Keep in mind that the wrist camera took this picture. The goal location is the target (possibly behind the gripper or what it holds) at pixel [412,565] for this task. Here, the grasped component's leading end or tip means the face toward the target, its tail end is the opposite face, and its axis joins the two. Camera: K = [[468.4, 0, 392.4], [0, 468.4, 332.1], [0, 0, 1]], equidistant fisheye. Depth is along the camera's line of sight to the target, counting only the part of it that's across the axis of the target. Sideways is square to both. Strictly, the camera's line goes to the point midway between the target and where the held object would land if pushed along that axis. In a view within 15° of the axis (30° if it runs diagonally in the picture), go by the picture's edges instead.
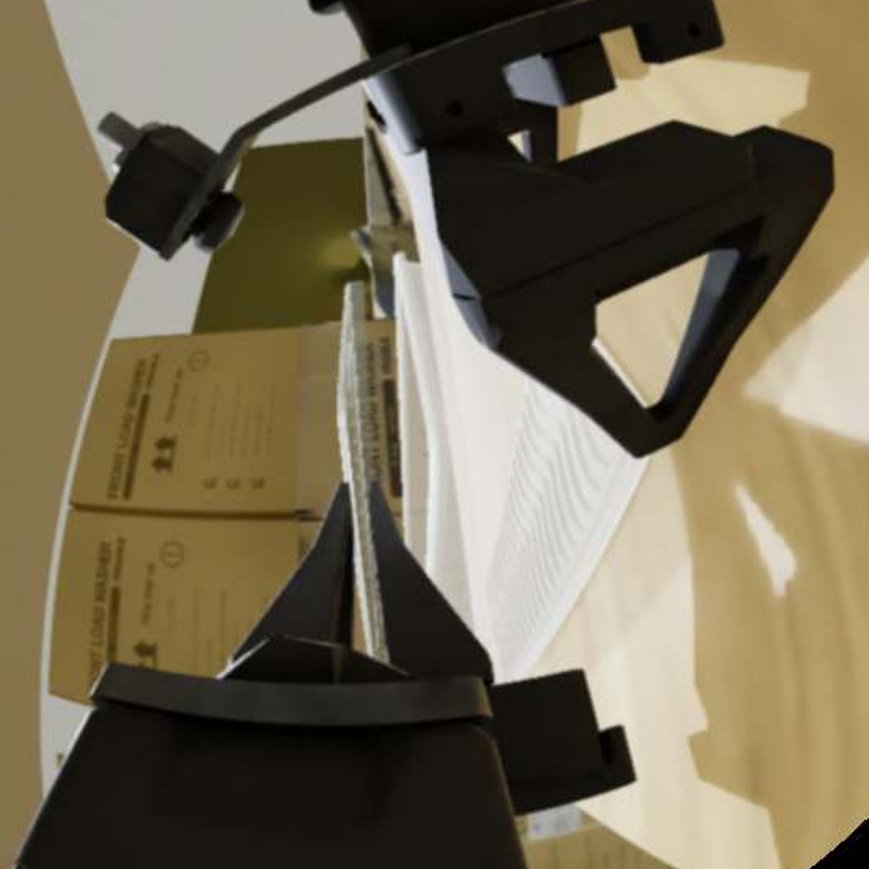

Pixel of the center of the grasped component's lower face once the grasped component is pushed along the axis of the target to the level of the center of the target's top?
(409,556)
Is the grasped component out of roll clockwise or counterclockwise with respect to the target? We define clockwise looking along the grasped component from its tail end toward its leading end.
counterclockwise
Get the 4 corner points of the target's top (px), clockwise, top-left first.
(394,246), (431,447), (420,723), (407,593)
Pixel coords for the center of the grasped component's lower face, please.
(380,558)
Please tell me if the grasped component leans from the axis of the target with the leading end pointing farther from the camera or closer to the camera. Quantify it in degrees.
farther, 1 degree
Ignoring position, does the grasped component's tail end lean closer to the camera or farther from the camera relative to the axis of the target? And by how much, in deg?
closer, 1 degree
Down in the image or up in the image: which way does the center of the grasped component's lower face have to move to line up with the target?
down
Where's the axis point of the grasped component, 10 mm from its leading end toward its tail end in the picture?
(362,559)
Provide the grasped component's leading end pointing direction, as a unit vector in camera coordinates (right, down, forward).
[1.00, -0.05, 0.05]
